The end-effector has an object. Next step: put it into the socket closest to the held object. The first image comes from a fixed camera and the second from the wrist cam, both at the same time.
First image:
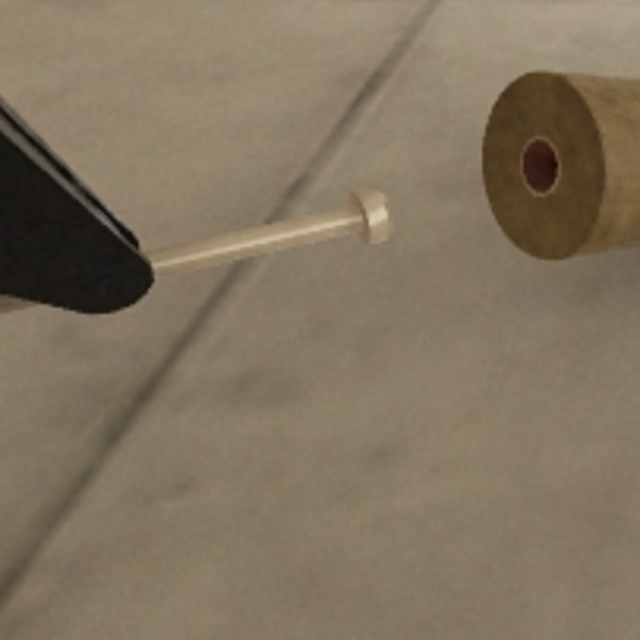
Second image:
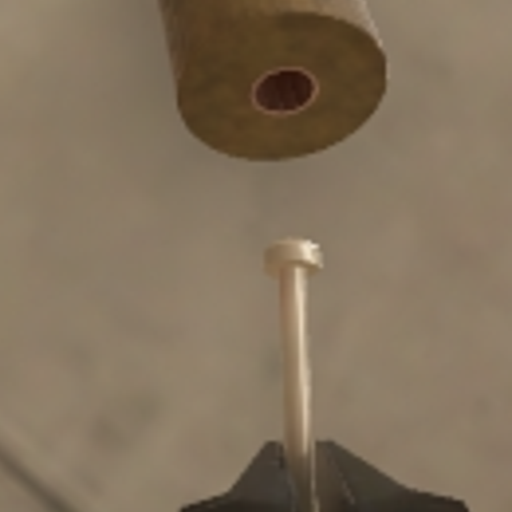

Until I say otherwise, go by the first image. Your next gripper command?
Tilt the object's back end 9 deg toward the top of the picture and 13 deg toward the viewer, pivoting on its leading end. Move the object 6 mm toward the top of the picture and 6 mm toward the viewer. Then slide it straight in.
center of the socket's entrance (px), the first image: x=540, y=166
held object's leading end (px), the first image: x=385, y=212
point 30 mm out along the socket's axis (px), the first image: x=356, y=173
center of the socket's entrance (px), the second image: x=284, y=91
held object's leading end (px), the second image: x=290, y=246
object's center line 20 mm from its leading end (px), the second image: x=296, y=384
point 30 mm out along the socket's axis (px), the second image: x=327, y=250
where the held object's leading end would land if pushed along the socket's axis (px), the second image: x=262, y=130
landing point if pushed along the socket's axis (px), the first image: x=517, y=201

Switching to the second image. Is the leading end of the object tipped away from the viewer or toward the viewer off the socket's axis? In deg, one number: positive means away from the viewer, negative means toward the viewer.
-13
